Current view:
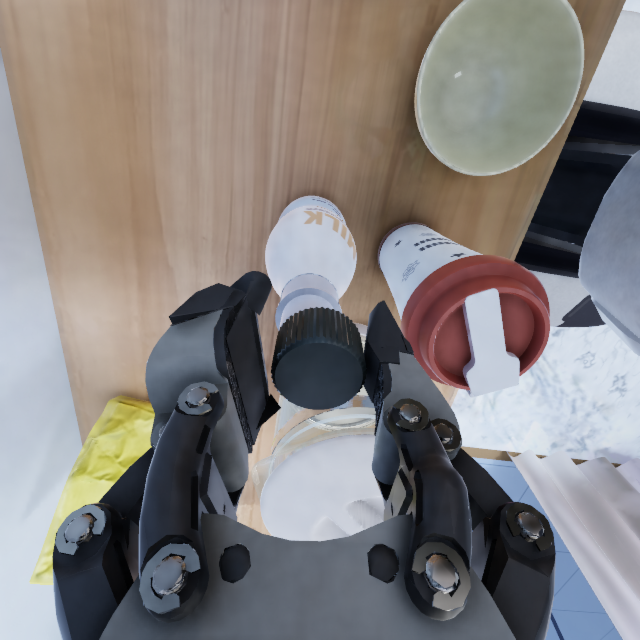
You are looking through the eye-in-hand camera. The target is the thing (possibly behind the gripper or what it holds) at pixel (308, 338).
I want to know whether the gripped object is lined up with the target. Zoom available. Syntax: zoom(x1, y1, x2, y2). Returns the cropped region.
zoom(220, 260, 410, 450)
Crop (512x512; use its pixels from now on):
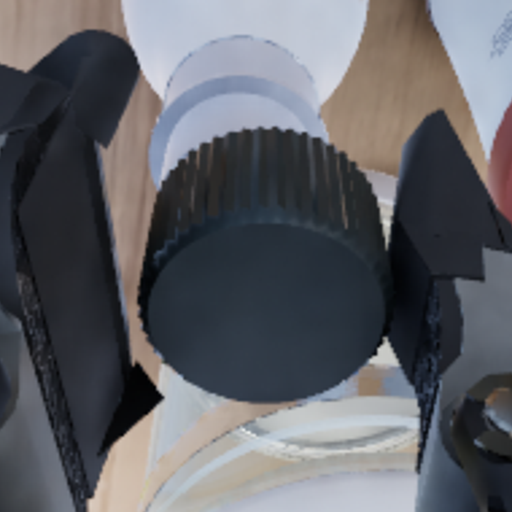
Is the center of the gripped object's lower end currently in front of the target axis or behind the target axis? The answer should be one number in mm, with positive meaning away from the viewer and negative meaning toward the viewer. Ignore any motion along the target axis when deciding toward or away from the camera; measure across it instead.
-8.0
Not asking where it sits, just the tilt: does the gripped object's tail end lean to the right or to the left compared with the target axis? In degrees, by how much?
Left, 1 deg
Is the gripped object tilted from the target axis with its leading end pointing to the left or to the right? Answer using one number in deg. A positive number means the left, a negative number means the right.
-1
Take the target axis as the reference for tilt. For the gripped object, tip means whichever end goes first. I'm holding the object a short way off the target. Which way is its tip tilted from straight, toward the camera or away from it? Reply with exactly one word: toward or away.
toward
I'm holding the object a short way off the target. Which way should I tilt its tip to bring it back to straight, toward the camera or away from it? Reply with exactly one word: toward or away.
away
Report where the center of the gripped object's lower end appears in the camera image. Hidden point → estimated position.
(266, 224)
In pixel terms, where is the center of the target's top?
(238, 210)
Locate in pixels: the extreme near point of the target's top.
(238, 136)
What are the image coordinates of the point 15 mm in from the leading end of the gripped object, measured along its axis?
(266, 295)
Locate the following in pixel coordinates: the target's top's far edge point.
(238, 279)
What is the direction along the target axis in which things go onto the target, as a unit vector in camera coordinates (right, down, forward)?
[-0.01, -0.45, 0.89]
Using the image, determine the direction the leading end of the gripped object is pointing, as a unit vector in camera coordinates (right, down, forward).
[0.00, -0.53, 0.85]
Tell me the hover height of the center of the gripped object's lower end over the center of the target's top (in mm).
17.8 mm
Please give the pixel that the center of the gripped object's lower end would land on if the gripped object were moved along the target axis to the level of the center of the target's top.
(265, 166)
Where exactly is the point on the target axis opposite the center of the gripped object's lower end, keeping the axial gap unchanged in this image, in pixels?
(236, 273)
